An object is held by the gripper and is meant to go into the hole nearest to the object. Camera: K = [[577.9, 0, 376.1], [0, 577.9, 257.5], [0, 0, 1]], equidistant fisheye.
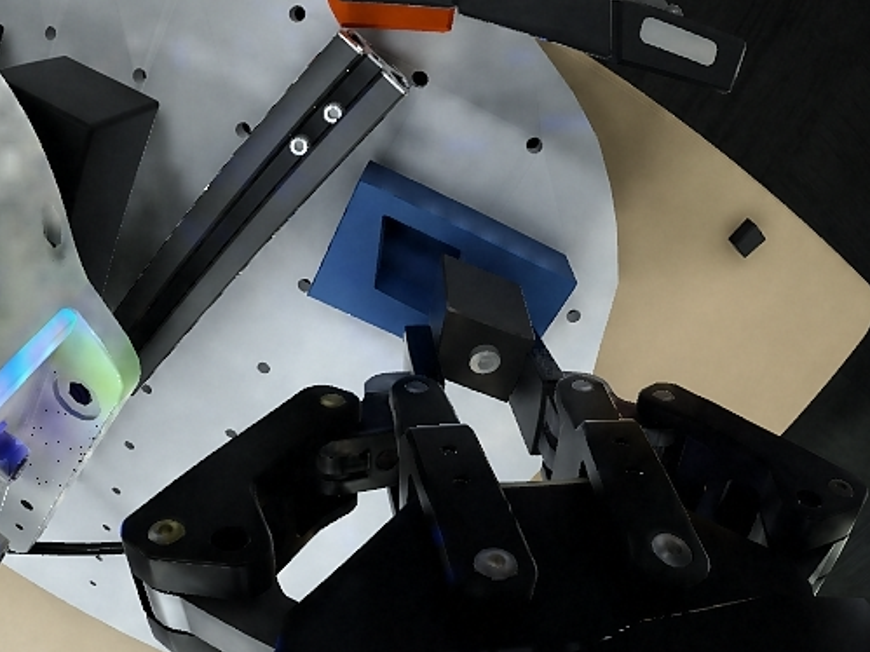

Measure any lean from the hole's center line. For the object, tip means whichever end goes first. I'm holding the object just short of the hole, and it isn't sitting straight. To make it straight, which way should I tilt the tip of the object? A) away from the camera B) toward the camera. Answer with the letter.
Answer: A
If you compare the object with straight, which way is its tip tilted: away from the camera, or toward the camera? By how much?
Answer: Toward the camera, 10 degrees
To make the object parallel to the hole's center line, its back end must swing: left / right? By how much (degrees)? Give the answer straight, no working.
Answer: left, 5°
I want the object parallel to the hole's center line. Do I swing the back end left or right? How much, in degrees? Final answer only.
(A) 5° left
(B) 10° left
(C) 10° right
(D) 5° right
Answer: A
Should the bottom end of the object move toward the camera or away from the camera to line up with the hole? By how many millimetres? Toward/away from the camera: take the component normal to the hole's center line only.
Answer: toward, 7 mm
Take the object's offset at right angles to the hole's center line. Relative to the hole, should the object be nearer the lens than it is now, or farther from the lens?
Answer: Nearer
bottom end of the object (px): (471, 301)
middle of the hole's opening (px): (416, 272)
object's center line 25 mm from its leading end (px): (480, 360)
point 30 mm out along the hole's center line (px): (409, 323)
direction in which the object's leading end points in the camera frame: [0.03, -0.56, 0.83]
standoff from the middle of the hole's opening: 4 mm
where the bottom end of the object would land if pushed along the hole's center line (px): (470, 295)
